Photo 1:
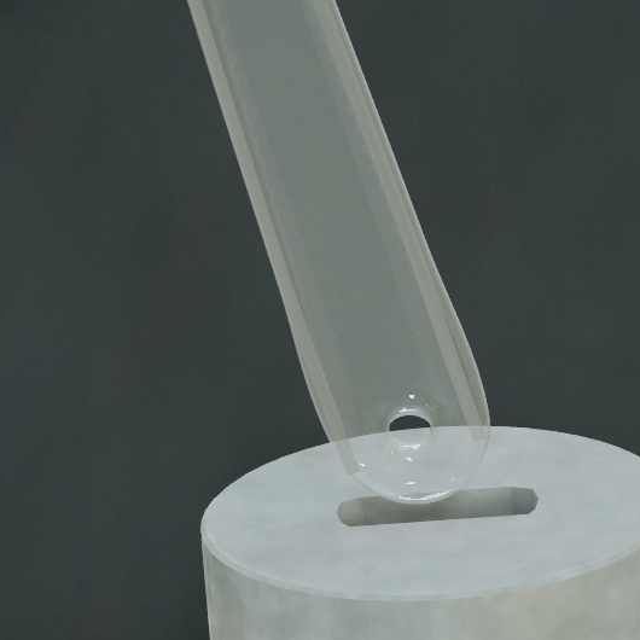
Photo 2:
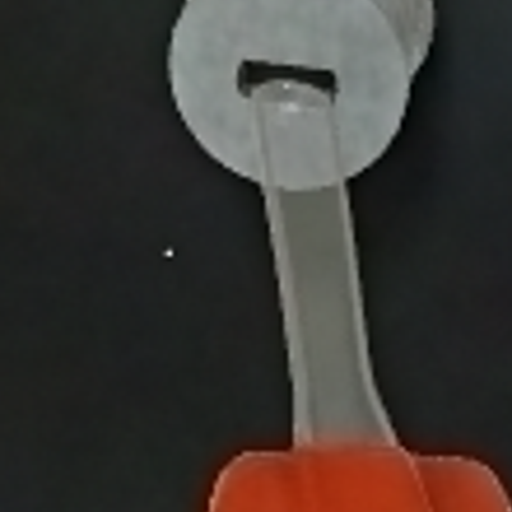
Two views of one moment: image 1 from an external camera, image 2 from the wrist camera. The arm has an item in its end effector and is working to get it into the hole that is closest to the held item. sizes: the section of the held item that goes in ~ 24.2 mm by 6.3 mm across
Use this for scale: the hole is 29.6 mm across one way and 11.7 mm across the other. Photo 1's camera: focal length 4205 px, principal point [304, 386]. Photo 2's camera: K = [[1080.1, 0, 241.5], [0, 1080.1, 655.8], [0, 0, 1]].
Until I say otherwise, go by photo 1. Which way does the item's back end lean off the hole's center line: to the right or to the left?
Left
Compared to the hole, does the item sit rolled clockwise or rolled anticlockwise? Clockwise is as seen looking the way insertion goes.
Clockwise
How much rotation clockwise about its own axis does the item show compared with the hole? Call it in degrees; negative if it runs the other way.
+2.9
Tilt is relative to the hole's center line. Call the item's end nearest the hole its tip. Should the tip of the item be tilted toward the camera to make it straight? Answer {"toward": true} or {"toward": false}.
{"toward": true}
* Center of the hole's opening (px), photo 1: [437, 506]
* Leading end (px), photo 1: [436, 497]
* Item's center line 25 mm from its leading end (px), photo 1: [385, 355]
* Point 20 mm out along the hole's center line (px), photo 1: [428, 376]
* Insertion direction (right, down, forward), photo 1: [0.07, 0.94, 0.33]
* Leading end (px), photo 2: [286, 87]
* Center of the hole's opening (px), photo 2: [286, 84]
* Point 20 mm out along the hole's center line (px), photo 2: [274, 127]
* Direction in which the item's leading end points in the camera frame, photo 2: [-0.05, -0.76, 0.65]
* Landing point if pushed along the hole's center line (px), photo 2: [287, 84]
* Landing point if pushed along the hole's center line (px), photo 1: [436, 506]
